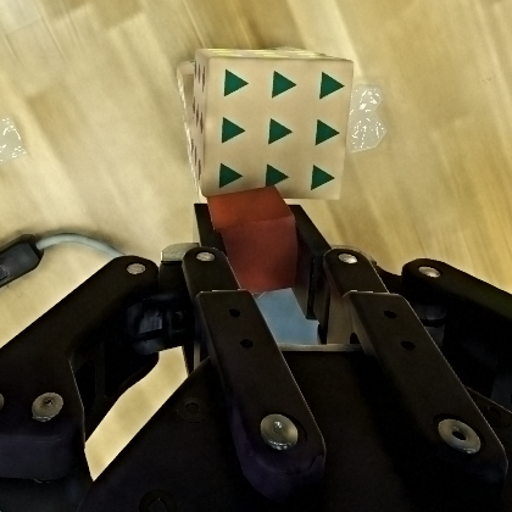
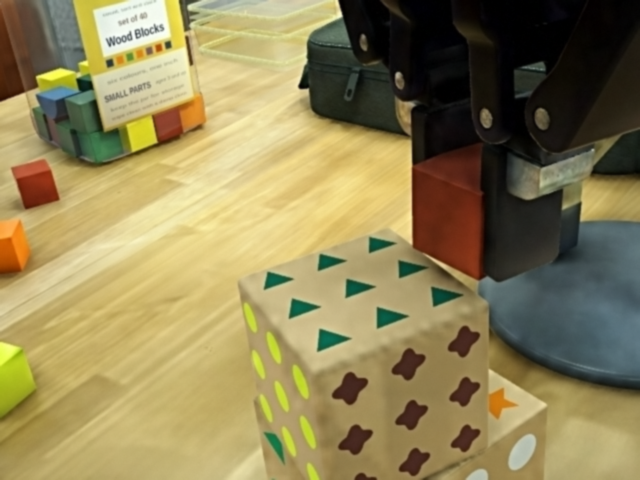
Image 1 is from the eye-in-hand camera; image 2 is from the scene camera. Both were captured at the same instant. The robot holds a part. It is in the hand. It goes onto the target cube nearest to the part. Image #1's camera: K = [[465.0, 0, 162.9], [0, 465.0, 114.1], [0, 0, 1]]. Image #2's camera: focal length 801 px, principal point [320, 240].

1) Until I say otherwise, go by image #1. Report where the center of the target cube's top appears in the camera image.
[277, 131]

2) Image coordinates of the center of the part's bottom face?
[245, 221]

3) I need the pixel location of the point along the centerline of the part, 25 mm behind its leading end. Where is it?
[259, 257]

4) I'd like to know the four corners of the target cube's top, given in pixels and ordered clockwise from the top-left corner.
[208, 57], [356, 61], [341, 200], [202, 198]

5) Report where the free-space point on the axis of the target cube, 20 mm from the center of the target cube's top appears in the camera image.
[293, 145]

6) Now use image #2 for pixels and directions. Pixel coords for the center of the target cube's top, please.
[356, 287]

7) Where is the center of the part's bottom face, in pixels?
[474, 248]

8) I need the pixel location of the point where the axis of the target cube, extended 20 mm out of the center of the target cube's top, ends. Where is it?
[350, 225]

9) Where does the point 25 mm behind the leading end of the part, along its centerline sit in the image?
[477, 167]

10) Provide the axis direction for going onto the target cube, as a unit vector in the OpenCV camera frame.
[0.10, 0.87, 0.49]

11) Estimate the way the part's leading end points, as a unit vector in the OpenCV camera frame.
[0.07, 0.87, 0.49]

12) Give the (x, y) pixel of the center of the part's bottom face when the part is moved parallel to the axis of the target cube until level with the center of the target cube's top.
[474, 269]

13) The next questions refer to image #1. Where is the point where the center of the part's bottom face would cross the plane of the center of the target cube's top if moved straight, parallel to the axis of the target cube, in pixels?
[241, 214]

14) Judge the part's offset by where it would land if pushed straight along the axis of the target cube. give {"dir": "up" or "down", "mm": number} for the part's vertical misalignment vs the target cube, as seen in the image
{"dir": "down", "mm": 32.3}

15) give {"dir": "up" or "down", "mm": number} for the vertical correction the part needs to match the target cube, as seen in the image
{"dir": "up", "mm": 32.3}

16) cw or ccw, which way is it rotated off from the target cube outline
ccw

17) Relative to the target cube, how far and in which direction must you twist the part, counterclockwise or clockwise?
Twist it 12° clockwise.

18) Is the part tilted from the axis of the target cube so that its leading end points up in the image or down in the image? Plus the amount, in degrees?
up, 2 deg

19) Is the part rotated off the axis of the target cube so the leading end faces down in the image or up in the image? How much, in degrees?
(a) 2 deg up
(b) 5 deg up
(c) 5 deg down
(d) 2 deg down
a

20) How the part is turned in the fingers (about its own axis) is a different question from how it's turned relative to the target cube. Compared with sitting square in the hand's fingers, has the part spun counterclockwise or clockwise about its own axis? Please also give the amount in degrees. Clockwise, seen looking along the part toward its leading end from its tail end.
counterclockwise, 11 deg

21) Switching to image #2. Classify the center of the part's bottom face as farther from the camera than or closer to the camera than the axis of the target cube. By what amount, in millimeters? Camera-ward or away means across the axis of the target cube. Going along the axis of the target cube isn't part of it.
farther, 7.3 mm

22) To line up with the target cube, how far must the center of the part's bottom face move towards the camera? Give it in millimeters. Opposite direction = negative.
+7.3
